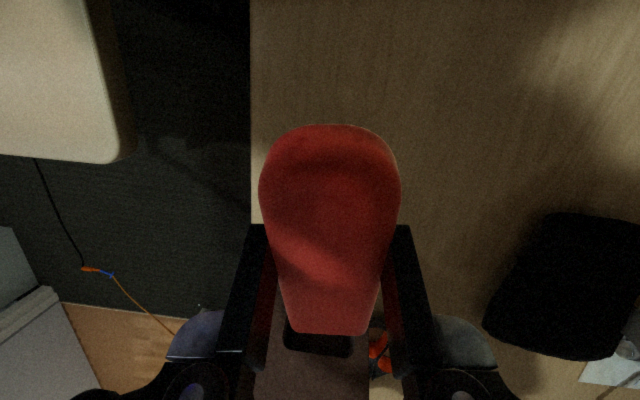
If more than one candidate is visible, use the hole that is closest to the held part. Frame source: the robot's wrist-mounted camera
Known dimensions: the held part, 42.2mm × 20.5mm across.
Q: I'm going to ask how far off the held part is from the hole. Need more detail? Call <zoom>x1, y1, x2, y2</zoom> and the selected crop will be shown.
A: <zoom>200, 50, 550, 400</zoom>
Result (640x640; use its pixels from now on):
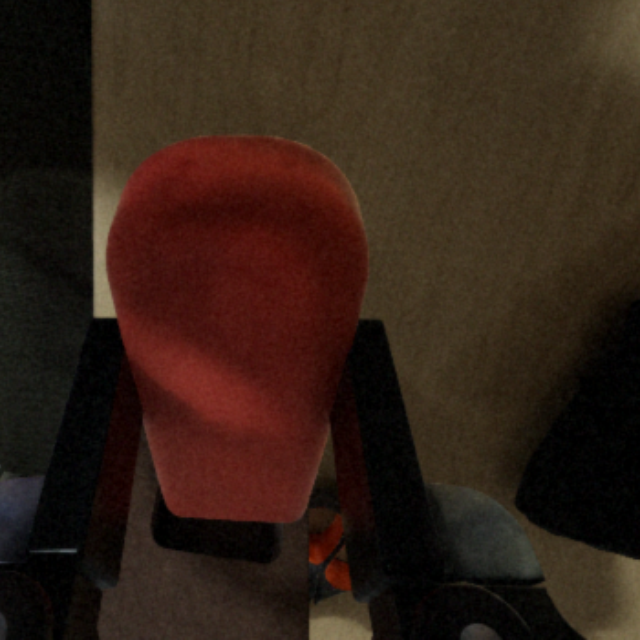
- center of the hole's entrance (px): [218, 514]
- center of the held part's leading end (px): [235, 483]
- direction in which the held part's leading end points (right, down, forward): [0.02, 0.69, 0.72]

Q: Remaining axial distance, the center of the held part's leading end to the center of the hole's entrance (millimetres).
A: Unclear from nearly end-on: roughly 29 to 48 mm. A side view would settle it.
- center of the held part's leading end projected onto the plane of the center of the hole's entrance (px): [226, 507]

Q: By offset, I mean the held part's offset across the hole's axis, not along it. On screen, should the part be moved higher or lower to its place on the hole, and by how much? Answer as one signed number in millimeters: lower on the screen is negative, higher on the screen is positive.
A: -2.4 mm

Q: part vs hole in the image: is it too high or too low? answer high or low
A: high

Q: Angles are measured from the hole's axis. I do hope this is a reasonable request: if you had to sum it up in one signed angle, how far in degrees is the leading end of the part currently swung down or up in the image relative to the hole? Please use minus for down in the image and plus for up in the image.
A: -5.7°

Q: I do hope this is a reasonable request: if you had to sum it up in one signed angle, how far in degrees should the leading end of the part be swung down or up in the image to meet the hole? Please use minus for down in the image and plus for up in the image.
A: +5.7°

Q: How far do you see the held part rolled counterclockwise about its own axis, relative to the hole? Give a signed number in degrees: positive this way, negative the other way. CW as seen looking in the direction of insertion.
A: 3.7
